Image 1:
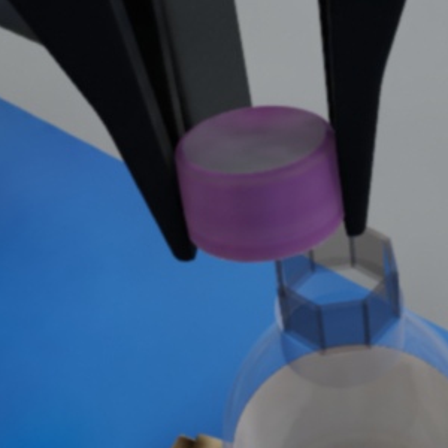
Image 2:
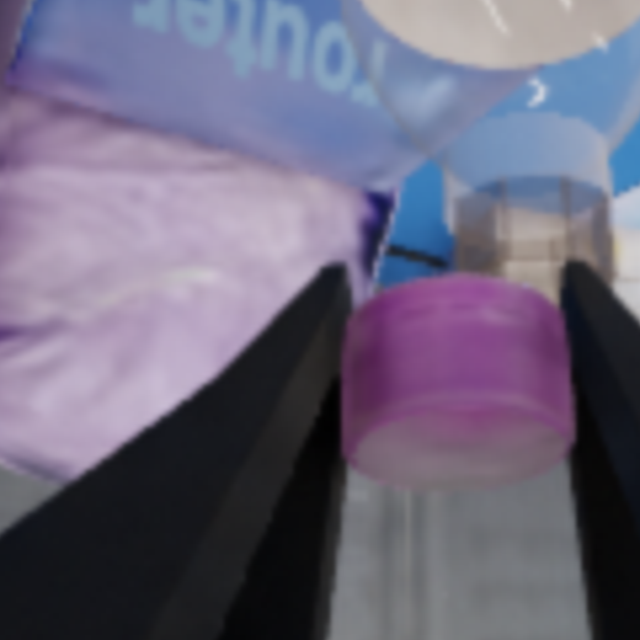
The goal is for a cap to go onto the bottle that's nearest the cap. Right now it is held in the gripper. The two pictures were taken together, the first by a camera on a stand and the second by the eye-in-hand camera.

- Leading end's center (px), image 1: (266,217)
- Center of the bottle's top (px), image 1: (334,262)
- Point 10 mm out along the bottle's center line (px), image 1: (331,225)
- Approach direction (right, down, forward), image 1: [0.08, 0.73, 0.68]
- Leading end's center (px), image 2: (455,334)
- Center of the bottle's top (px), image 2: (535,288)
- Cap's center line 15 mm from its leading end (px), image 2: (459,439)
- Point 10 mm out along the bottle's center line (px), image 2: (540,353)
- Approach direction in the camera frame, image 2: [-0.06, -0.89, 0.45]
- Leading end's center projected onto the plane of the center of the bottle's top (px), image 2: (454,276)
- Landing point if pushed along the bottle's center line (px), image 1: (271,249)
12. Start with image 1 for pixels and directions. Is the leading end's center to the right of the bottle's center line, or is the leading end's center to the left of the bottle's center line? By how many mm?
Left, 12 mm
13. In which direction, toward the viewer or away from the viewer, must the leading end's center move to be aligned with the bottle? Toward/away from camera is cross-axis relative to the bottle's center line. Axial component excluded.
Toward
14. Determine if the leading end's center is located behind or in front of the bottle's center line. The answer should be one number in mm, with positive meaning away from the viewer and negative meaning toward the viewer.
6
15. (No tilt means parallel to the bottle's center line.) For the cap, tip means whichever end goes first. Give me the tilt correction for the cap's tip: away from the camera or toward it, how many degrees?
Away from the camera, 11°
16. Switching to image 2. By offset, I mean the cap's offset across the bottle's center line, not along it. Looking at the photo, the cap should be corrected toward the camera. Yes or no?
No
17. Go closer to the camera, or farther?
Farther.
